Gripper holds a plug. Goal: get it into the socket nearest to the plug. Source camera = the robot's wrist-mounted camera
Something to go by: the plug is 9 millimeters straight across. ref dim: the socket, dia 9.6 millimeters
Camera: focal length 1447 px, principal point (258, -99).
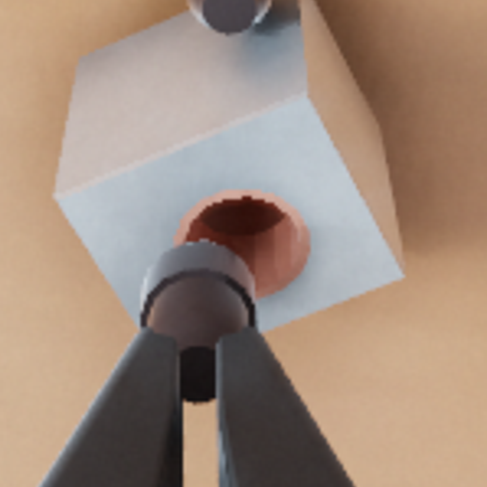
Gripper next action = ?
Swing the plug's back end 9° away from the camera, pivoting on its leading end. Move the plug 3.6 mm right and 0.8 mm toward the camera. Then guide it straight in.

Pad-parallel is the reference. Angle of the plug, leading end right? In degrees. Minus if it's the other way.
0

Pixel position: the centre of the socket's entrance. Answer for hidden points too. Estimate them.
(242, 245)

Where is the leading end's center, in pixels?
(199, 285)

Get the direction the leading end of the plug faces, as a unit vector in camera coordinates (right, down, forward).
[-0.03, -0.25, 0.97]

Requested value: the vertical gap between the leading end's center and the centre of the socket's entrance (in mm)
4.2 mm

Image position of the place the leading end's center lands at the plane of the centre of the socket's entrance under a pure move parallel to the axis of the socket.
(199, 253)

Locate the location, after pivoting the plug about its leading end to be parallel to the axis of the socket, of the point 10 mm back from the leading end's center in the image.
(197, 371)

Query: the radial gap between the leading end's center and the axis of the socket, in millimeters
3.7 mm
